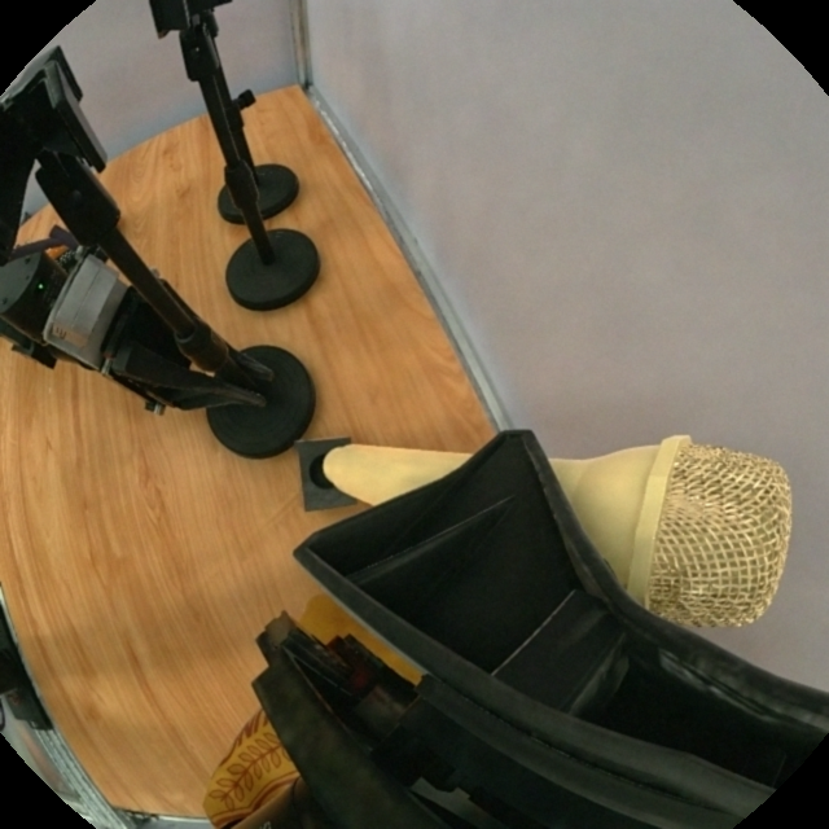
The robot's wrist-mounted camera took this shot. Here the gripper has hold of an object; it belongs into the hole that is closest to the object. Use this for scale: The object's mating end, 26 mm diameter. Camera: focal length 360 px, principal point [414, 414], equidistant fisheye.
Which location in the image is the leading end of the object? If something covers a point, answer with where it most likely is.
[340, 465]

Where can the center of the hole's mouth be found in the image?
[326, 471]

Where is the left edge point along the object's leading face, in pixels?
[322, 466]

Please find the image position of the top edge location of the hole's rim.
[326, 453]

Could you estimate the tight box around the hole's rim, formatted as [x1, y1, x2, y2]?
[309, 453, 344, 489]

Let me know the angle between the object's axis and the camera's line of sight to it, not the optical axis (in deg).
24

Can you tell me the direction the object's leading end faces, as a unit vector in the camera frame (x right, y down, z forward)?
[-0.57, 0.02, 0.82]

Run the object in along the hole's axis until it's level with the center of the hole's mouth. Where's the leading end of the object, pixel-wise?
[330, 461]

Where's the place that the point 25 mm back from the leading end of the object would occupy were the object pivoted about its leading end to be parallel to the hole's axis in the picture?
[349, 470]

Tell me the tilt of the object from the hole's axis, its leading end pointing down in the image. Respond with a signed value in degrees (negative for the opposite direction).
0

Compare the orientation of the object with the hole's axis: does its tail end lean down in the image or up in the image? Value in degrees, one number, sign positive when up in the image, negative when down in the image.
0

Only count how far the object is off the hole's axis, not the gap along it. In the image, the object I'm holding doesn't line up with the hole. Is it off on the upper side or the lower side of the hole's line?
upper

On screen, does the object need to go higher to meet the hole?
No

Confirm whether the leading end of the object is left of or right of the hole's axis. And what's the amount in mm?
3.0 mm right
